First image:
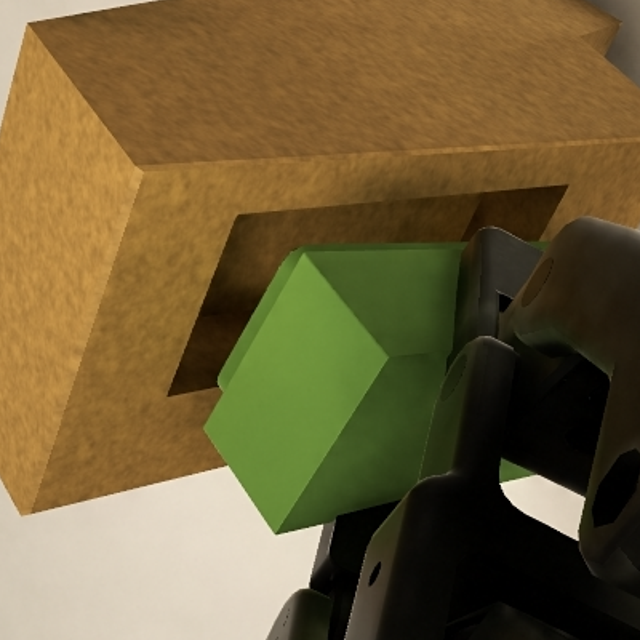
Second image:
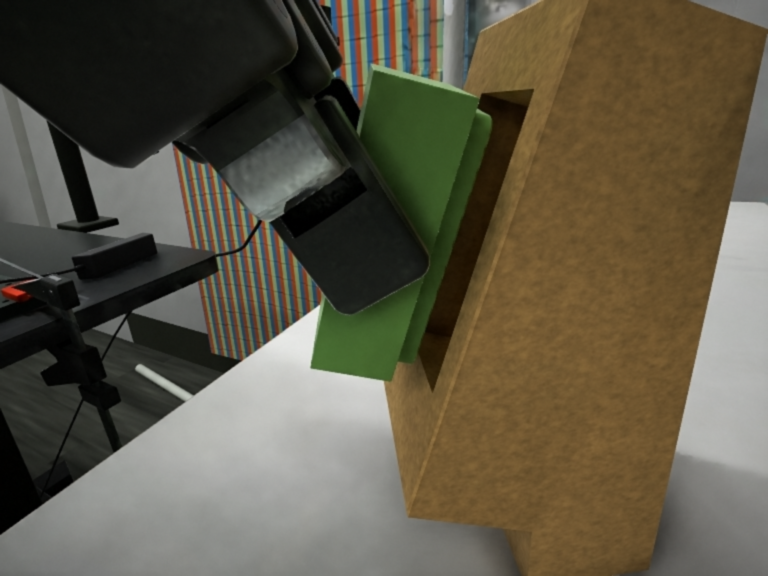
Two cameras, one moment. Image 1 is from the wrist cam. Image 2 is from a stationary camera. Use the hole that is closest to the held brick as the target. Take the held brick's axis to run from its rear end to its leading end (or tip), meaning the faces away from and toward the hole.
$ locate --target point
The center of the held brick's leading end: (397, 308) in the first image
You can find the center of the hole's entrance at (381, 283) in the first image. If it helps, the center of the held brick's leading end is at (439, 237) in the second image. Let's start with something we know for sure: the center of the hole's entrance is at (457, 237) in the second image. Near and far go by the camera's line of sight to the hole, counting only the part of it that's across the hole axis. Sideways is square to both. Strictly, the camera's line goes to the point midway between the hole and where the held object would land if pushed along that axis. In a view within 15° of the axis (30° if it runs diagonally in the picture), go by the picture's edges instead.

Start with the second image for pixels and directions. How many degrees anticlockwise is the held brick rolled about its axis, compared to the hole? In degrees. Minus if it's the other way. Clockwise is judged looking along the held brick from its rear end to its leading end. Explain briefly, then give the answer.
Across its leading end, its midline runs from (407, 339) to (480, 109)
Matched to the hole, that would run from (409, 345) to (476, 108)
So it's rolled about 7° clockwise
=> -7
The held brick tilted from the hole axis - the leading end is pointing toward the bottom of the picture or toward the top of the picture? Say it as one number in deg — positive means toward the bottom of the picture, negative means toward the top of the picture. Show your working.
Leading end at (439, 237)
10 mm back along its center line: (398, 228)
If it were straight, that would be at (399, 228)
The difference has a component of 0.5 px toward the bottom of the picture
At about 4.32 px/mm, that's 0.5 / 4.32 = 0.1 mm
Its rear end leans asin(0.1 / 10) = 1° that way, so its leading end points toward the top of the picture
=> -1
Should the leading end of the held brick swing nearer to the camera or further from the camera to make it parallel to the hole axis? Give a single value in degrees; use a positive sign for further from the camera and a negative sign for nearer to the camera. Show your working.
If it were straight, the held brick would be seen about 75° from end-on
It's seen about 76° from end-on
Its rear end leans 76 - 75 = 1° further from the camera, so its leading end points nearer to the camera
=> 1
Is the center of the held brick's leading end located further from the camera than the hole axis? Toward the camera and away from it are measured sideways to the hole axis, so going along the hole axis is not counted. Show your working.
The second image: leading end at (439, 237), hole at (457, 237)
The first image: leading end at (397, 308), hole at (381, 283)
Let g be the gap along the axis, d the offset away from the second image's camera, and s the offset downward in the second image
s ≈ 1.0 mm
In the second image it looks 4.1 mm out along the axis: 0.95 g + 0.3 d = 4.1
In the first image it looks -0.6 mm across the axis (right is positive): -0.62 d + 0.78 s = -0.6
Solving: g = 3.6 mm, d = 2.2 mm
=> Yes
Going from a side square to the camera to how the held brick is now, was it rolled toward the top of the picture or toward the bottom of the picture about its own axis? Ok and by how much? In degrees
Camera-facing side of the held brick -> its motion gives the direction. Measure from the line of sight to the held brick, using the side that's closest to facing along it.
Down, 19°
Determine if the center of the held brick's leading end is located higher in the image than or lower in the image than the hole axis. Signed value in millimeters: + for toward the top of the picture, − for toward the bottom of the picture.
-1.0
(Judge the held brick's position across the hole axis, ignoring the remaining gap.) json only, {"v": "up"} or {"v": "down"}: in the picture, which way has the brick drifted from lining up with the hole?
{"v": "down"}
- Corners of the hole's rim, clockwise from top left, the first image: (236, 214), (569, 184), (487, 334), (166, 397)
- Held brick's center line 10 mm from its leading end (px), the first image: (435, 353)
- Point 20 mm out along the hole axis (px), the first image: (459, 374)
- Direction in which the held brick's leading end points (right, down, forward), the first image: [-0.56, -0.65, 0.51]
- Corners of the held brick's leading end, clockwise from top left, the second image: (467, 102), (496, 118), (412, 369), (403, 313)
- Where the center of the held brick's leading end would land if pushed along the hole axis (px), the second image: (454, 240)
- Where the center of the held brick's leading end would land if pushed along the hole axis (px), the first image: (383, 292)
